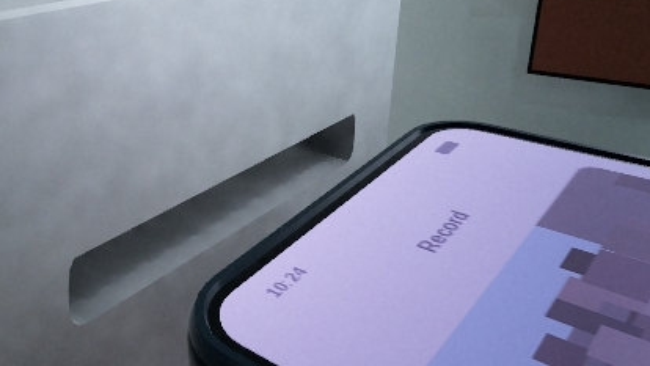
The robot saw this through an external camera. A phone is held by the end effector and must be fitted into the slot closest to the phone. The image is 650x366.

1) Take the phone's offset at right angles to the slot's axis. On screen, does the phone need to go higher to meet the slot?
No
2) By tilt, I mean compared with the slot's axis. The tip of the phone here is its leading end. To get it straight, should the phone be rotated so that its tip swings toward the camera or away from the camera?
Toward the camera
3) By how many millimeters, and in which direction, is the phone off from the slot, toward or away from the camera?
0.9 mm toward the camera
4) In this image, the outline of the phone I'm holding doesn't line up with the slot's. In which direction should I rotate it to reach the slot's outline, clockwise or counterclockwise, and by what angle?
Clockwise, 5°.
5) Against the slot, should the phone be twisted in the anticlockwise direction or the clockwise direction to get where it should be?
clockwise
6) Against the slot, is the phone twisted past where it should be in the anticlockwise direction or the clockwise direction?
anticlockwise
